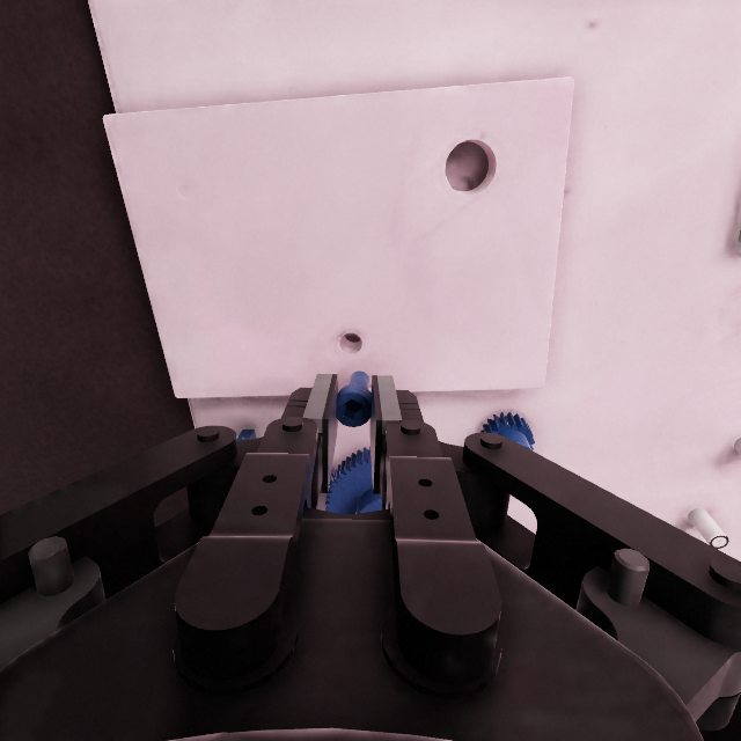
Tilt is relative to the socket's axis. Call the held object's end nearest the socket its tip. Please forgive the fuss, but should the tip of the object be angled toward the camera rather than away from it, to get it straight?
Yes

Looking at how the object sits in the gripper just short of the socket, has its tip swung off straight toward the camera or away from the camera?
Its tip has swung 5° away from the camera.

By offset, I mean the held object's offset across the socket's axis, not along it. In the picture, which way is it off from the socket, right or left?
right

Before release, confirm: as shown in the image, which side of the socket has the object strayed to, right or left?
Right

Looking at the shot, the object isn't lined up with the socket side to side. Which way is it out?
Right

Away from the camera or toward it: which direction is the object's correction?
Toward the camera.
